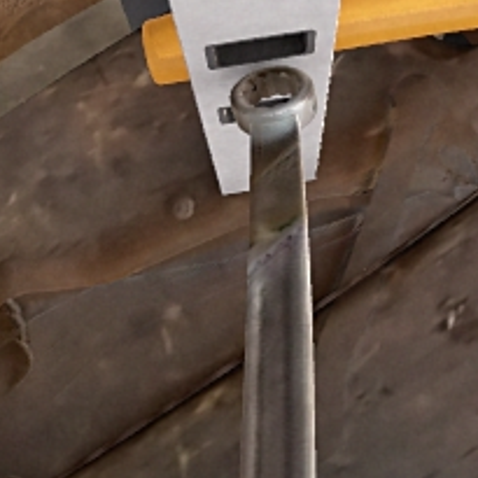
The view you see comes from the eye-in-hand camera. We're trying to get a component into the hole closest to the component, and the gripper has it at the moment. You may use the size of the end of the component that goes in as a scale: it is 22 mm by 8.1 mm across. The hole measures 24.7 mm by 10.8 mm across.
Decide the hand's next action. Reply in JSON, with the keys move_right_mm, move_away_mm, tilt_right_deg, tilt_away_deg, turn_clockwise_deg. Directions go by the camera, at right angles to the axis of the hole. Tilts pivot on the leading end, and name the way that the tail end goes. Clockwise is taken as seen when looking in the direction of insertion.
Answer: {"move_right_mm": -1.5, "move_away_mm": -8.1, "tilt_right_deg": 7, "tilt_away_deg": 27, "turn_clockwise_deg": 9}
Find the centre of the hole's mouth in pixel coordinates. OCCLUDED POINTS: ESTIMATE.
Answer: (261, 49)
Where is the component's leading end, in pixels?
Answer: (272, 77)
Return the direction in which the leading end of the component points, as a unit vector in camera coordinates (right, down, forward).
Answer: [0.02, -0.75, 0.66]
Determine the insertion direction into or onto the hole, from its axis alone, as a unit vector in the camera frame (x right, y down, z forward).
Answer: [-0.17, -0.95, 0.25]
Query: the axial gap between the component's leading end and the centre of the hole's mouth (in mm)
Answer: 4.5
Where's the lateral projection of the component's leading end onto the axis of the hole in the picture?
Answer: (263, 63)
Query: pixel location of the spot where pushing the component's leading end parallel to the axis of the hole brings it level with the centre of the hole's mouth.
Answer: (269, 63)
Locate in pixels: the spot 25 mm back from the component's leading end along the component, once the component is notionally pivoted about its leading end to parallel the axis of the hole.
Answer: (289, 161)
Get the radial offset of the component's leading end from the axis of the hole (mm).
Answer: 8.3
